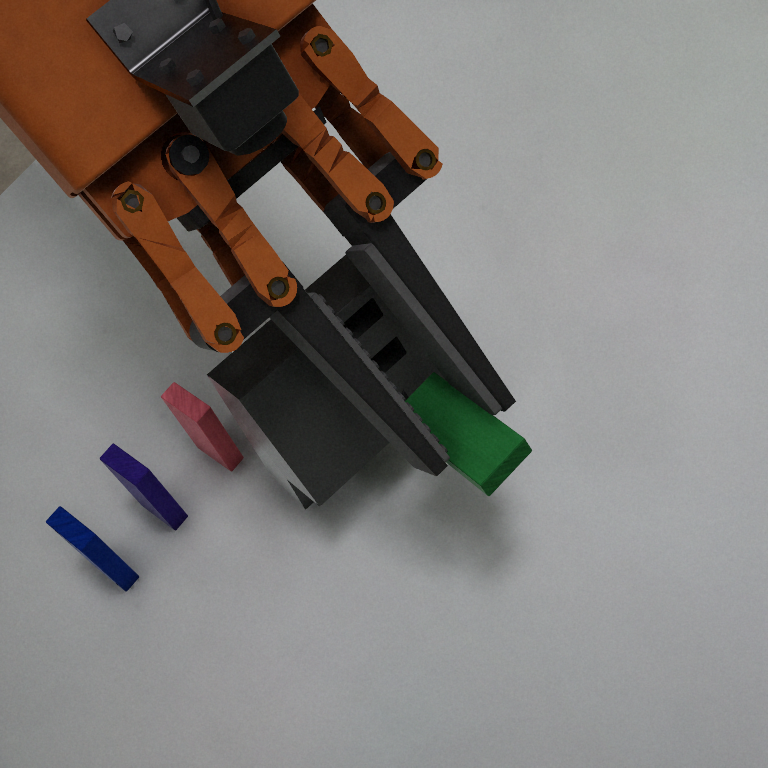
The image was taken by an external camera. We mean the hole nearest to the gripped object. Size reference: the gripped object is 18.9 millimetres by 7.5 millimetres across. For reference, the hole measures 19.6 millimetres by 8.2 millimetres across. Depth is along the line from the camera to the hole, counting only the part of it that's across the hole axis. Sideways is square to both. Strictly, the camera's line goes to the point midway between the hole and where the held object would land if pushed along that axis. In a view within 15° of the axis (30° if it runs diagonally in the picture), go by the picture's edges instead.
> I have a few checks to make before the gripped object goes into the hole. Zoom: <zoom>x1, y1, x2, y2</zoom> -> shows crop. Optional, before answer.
<zoom>270, 270, 560, 560</zoom>
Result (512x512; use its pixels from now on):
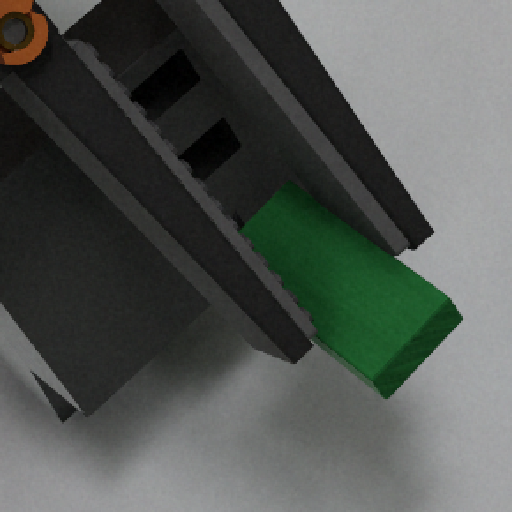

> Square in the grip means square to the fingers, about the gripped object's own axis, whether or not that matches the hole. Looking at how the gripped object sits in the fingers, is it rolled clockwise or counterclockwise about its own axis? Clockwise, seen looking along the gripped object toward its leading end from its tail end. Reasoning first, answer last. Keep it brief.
Across its leading end, its midline runs from (222, 265) to (296, 189)
Square in the fingers, that would run from (220, 262) to (297, 191)
So it's rolled about 5° counterclockwise
=> Counterclockwise

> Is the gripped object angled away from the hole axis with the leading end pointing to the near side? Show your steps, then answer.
Leading end at (259, 227)
30 mm back along its center line: (369, 311)
If it were straight, that would be at (359, 288)
The difference has a component of 22.8 px to the far side
At about 4.33 px/mm, that's 22.8 / 4.33 = 5.3 mm
Its tail end leans asin(5.3 / 30) = 10° that way, so its leading end points to the near side
=> Yes

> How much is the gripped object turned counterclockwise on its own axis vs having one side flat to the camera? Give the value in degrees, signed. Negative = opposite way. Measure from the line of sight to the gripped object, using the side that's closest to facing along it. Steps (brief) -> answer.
Across its leading end, its midline runs from (222, 265) to (296, 189)
Square to the camera, that would run from (226, 269) to (292, 184)
So it's rolled about 10° clockwise
=> -10

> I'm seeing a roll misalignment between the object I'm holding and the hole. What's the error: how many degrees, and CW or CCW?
6° CCW

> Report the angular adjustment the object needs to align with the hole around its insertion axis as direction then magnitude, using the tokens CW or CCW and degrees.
CW 6

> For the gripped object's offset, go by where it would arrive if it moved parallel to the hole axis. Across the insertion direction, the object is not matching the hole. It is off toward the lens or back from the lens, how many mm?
Toward the lens, 1.4 mm.

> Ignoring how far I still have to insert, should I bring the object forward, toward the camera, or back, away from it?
I should bring it back.

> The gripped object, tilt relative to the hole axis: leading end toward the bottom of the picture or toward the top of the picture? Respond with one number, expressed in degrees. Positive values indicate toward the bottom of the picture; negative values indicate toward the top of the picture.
-5
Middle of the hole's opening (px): (195, 165)
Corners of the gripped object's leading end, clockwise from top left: (288, 177), (304, 200), (230, 276), (213, 254)
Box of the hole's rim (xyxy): [146, 116, 242, 214]
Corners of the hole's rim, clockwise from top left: (146, 184), (223, 116), (242, 146), (166, 214)
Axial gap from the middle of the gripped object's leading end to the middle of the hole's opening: 26.6 mm
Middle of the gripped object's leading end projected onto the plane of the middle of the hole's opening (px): (180, 178)
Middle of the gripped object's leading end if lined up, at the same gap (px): (274, 213)
